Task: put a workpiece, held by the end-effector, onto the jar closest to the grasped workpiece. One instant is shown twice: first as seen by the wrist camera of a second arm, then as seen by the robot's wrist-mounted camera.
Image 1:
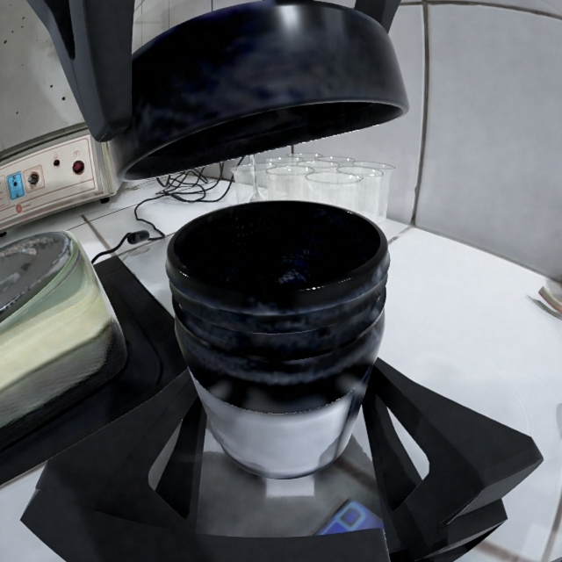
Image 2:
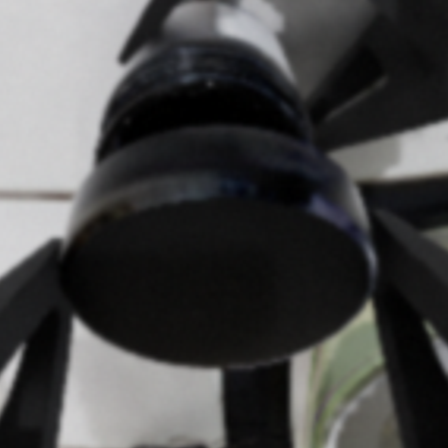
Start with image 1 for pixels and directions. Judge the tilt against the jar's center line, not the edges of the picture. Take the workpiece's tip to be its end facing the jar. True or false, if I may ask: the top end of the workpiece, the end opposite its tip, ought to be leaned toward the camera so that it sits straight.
True

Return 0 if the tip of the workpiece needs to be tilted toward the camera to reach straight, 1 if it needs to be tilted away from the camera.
1

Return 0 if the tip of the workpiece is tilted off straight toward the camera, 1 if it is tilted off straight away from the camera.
0

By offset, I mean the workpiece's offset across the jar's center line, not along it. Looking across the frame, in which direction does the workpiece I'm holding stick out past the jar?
To the left.

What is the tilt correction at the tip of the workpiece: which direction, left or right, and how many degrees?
Left, 10.8°

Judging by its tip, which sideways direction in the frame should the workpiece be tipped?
Left

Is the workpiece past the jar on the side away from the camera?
No

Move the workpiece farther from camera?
Yes
